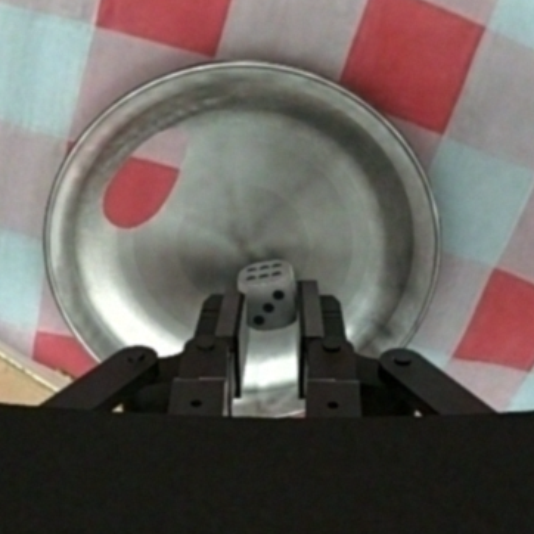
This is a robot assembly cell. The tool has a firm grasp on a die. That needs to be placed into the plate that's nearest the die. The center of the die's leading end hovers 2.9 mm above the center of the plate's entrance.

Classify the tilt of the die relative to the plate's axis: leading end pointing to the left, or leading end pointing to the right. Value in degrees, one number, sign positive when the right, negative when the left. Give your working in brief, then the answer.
Leading end at (269, 283)
10 mm back along its center line: (269, 297)
If it were straight, that would be at (269, 297)
The difference has a component of 0.7 px to the left
At about 3.1 px/mm, that's 0.7 / 3.1 = 0.2 mm
Its rear end leans asin(0.2 / 10) = 1° that way, so its leading end points to the right
=> 1
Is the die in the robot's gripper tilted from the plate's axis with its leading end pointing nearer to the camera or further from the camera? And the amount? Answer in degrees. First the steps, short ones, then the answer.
If it were straight, the die would be seen about 27° from end-on
It's seen about 27° from end-on
Its rear end leans 27 - 27 = 0°
=> 0°
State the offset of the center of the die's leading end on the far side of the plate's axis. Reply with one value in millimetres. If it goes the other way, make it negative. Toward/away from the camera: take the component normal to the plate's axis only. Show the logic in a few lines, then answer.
Leading end at (269, 283), plate at (240, 262)
Gap along the axis ≈ 2.9 mm
Pushed straight in, it lands at (269, 279)
Its miss has a component of 15.4 px further from the camera
Scale that way ≈ 2.64 px/mm
Offset = 15.4 / 2.64 = 5.8 mm
=> 5.8
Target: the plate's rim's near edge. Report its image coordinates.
(248, 64)
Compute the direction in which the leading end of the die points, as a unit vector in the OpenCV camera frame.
[0.03, -0.42, 0.91]
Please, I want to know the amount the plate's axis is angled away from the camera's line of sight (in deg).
25
